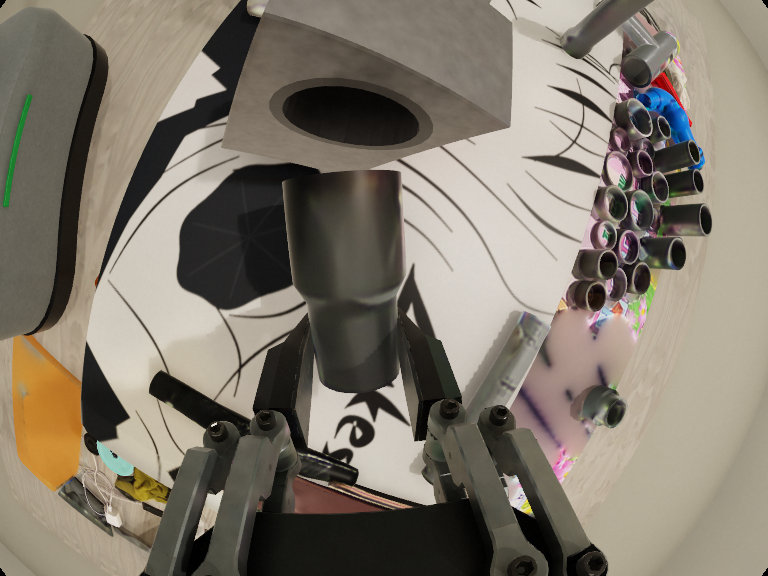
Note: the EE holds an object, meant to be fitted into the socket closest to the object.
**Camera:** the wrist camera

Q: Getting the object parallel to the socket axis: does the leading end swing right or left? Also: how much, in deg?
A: 14.2° right
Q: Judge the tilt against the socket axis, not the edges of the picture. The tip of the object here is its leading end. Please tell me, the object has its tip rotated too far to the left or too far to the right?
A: Too far to the left.
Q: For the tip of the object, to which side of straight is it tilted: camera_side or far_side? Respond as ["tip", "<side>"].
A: ["tip", "camera_side"]
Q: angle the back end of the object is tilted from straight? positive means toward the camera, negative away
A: -9.4°
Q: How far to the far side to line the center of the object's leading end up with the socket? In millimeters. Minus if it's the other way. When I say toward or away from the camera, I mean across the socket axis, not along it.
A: -12.5
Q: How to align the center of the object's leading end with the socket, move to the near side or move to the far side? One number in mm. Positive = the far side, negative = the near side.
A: -12.5
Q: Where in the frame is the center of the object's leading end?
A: (341, 176)
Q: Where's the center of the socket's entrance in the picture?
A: (350, 120)
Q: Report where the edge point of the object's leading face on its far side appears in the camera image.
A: (338, 180)
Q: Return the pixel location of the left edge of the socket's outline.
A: (282, 111)
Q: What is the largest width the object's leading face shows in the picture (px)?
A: 119
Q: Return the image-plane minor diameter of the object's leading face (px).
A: 9
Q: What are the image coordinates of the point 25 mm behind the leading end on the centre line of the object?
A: (346, 244)
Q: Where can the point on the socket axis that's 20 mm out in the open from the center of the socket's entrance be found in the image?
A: (339, 175)
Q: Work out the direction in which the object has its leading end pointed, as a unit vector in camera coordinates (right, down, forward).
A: [-0.06, -0.96, -0.27]
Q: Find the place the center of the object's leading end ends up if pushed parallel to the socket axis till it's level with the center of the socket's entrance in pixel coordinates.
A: (349, 134)
